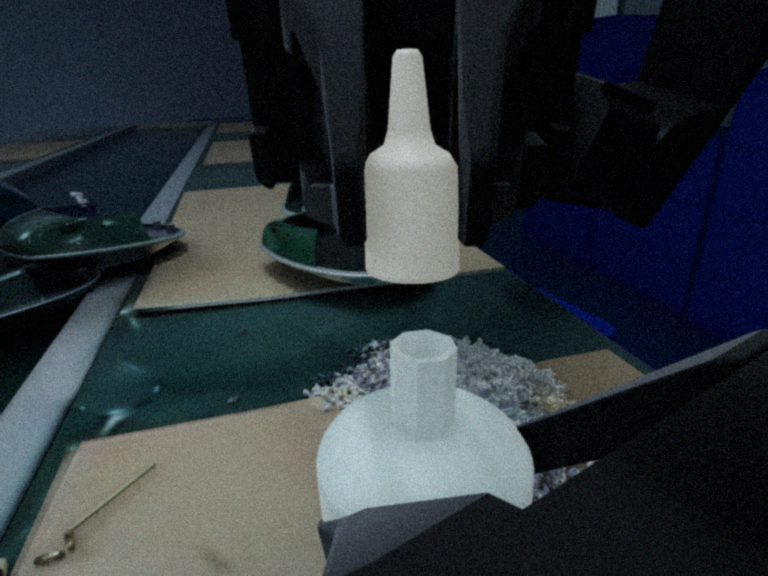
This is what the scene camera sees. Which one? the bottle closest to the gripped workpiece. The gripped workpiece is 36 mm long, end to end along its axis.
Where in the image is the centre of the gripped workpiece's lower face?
[412, 267]
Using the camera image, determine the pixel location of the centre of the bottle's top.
[423, 345]
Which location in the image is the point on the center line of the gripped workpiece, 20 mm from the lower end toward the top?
[412, 155]
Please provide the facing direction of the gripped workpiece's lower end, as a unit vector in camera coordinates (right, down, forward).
[0.02, 0.93, 0.36]
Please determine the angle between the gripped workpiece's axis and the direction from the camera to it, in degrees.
71
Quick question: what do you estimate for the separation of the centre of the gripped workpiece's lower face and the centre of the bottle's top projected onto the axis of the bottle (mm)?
15.4
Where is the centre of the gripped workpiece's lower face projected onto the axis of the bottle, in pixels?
[422, 270]
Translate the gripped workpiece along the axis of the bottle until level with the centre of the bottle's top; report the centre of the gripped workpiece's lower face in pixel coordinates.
[413, 341]
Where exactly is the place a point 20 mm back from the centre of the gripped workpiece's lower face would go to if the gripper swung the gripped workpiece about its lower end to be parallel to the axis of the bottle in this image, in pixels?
[410, 155]
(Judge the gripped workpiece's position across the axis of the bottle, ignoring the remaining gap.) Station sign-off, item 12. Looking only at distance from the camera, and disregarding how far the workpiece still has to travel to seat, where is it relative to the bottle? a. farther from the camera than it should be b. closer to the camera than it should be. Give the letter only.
a
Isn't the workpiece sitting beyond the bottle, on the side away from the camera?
Yes
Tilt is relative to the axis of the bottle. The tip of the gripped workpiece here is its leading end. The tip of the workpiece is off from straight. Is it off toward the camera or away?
toward
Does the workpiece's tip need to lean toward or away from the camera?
It needs to lean away from the camera.
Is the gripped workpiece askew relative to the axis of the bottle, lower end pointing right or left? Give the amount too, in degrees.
1 degree left
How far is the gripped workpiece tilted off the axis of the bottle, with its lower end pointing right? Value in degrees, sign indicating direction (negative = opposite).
-1
